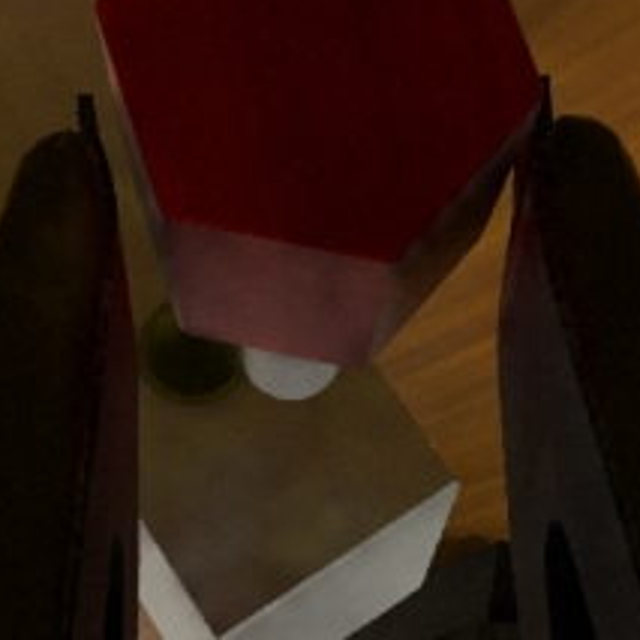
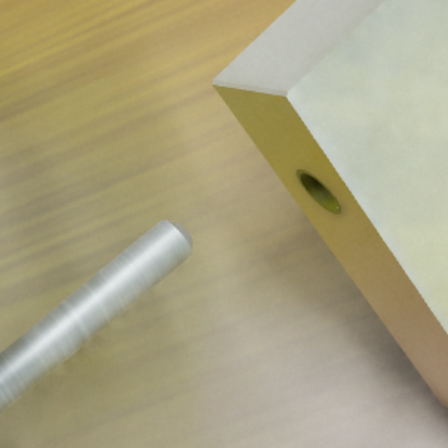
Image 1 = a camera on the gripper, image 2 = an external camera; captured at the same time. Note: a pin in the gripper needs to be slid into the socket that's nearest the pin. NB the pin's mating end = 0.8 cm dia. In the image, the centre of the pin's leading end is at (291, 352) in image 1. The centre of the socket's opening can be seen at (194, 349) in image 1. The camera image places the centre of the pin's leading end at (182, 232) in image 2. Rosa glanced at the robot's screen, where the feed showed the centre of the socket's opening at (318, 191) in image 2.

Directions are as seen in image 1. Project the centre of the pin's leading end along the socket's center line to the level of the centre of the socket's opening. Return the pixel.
(283, 431)
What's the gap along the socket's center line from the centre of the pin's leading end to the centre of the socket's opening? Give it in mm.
21.9 mm
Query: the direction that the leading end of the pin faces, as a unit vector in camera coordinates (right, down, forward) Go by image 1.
[-0.03, 0.32, 0.95]
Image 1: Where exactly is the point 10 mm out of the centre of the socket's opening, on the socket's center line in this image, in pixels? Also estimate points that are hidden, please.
(192, 312)
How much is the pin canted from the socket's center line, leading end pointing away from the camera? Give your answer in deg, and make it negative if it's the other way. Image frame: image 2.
8
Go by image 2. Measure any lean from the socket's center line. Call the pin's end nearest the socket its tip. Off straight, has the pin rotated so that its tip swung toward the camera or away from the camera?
Away from the camera
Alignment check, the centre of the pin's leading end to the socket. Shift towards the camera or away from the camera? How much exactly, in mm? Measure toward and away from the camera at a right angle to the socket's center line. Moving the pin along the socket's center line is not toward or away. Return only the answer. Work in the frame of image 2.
away, 2.8 mm
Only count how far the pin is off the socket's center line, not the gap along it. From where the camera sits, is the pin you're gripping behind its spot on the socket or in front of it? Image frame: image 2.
In front
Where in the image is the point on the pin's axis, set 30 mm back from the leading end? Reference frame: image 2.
(47, 344)
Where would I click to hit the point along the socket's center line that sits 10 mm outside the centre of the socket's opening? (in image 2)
(275, 232)
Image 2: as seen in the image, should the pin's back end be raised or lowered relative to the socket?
it should be lowered.
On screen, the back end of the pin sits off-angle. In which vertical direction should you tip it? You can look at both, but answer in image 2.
Down
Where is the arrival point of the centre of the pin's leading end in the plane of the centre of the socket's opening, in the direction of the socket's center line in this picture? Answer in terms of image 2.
(278, 143)
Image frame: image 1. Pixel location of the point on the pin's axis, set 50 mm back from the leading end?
(304, 200)
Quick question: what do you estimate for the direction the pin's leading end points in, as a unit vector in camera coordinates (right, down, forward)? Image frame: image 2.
[0.77, -0.63, 0.08]
